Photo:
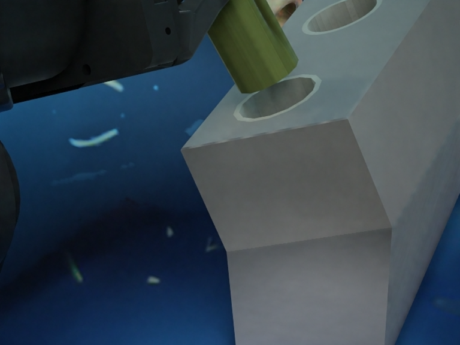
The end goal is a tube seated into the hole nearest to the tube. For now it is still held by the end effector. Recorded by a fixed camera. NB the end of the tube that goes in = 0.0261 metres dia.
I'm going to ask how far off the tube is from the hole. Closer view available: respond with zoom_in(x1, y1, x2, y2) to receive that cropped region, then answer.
zoom_in(170, 0, 380, 210)
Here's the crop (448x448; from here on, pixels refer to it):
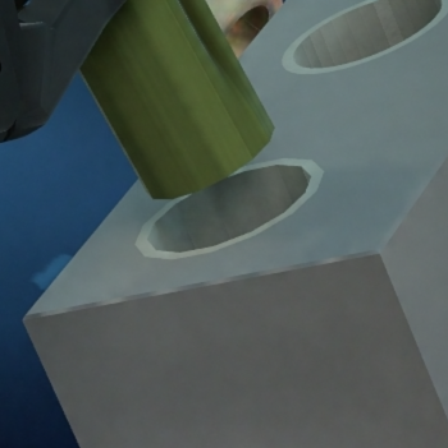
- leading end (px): (210, 159)
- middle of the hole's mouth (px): (229, 207)
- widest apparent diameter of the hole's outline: 174 px
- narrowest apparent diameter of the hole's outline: 59 px
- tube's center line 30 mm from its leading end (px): (132, 19)
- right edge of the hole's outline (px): (310, 173)
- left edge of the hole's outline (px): (147, 242)
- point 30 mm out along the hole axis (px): (166, 62)
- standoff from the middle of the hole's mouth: 9.8 mm
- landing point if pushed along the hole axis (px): (230, 206)
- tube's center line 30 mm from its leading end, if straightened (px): (147, 12)
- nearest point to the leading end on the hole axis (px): (208, 160)
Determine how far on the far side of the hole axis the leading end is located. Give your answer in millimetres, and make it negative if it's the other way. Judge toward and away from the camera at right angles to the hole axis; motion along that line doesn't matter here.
0.2
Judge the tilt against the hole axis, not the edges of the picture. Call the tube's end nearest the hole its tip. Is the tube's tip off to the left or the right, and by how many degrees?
The right, 6°
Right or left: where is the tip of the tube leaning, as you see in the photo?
right
